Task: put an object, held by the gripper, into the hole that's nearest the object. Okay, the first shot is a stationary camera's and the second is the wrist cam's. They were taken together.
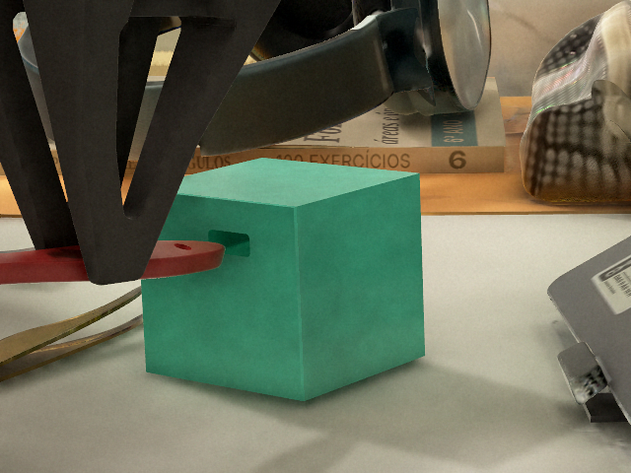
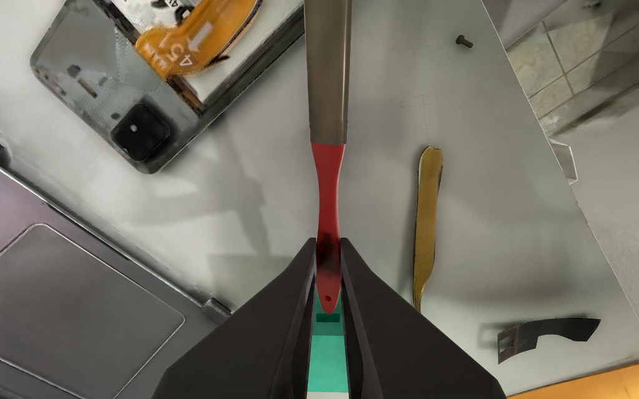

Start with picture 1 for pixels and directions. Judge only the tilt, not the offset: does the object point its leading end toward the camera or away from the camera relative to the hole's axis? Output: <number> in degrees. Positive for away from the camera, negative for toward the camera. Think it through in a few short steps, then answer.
If it were straight, the object would be seen about 43° from end-on
It's seen about 41° from end-on
Its tail end leans 43 - 41 = 2° toward the camera, so its leading end points away from the camera
Answer: 2
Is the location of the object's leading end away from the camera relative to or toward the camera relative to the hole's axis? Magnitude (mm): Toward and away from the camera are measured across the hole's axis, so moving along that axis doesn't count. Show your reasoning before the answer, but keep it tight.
Picture 1: leading end at (220, 254), hole at (229, 243)
Picture 2: leading end at (328, 310), hole at (328, 317)
Let g be the gap along the axis, d the offset away from picture 1's camera, and s the offset downward in picture 1
s ≈ 2.0 mm
In picture 1 it looks 2.6 mm out along the axis: 0.68 g + 0.73 d = 2.6
In picture 2 it looks 0.4 mm across the axis (right is positive): 0.95 d - 0.31 s = 0.4
Solving: g = 2.7 mm, d = 1.1 mm
Answer: Away, 1.1 mm
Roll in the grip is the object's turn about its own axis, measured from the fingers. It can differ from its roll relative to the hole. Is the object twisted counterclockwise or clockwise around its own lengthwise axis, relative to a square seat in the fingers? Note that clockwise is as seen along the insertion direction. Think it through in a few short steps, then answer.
Across its leading end, its midline runs from (218, 263) to (223, 244)
Square in the fingers, that would run from (220, 264) to (221, 243)
So it's rolled about 14° clockwise
Answer: Clockwise
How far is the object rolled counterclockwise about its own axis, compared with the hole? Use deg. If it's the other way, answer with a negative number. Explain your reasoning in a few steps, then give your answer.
Across its leading end, its midline runs from (218, 263) to (223, 244)
Matched to the hole, that would run from (220, 264) to (221, 243)
So it's rolled about 14° clockwise
Answer: -14
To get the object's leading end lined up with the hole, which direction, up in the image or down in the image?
Up
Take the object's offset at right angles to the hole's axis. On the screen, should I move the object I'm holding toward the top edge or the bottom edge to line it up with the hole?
top
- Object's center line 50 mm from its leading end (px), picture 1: (73, 264)
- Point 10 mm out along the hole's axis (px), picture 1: (201, 251)
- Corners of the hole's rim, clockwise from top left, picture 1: (207, 229), (249, 234), (250, 257), (209, 251)
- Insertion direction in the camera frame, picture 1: [0.63, -0.18, 0.76]
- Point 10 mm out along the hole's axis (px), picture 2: (328, 304)
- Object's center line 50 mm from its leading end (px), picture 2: (328, 243)
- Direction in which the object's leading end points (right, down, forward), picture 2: [0.02, 0.83, 0.55]
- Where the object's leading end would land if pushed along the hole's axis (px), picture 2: (328, 314)
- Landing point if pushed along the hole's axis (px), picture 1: (228, 252)
